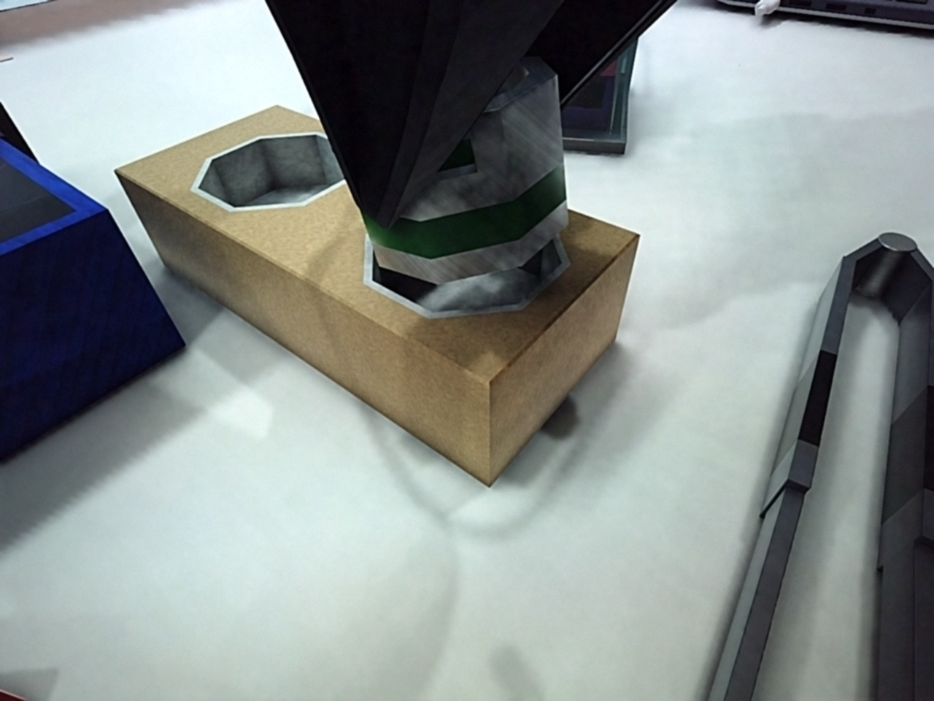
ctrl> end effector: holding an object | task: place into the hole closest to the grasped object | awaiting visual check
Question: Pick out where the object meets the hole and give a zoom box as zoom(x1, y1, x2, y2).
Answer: zoom(240, 70, 580, 410)
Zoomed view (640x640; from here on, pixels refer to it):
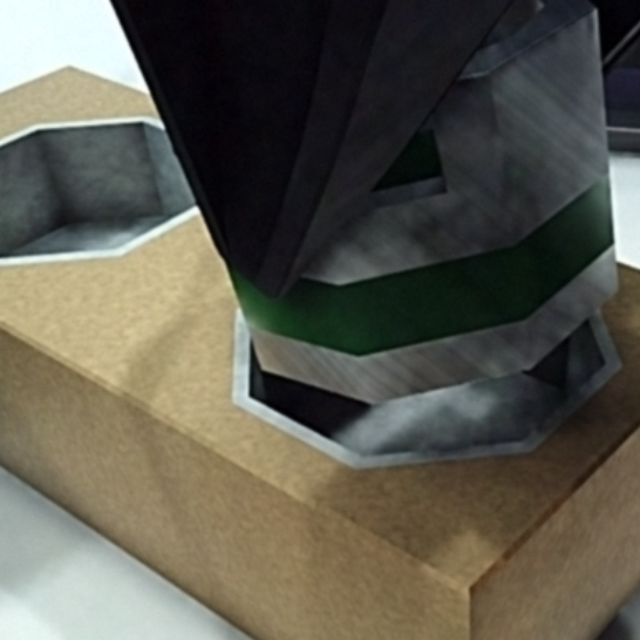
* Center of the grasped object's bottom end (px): (431, 298)
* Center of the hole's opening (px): (421, 337)
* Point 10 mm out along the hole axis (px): (418, 267)
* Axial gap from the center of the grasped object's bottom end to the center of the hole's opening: 7 mm
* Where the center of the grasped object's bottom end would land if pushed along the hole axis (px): (432, 347)
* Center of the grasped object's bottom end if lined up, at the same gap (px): (419, 288)

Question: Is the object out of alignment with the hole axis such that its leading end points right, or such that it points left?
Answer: Right

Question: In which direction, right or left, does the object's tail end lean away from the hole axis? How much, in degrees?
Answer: Left, 9°

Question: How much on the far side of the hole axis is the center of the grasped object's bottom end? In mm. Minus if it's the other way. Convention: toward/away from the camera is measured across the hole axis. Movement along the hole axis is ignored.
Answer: -2

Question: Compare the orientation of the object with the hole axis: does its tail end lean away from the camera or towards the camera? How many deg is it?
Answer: Away, 5°

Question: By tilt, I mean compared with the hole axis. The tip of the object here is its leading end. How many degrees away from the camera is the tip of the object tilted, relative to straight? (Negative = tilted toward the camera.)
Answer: -5°
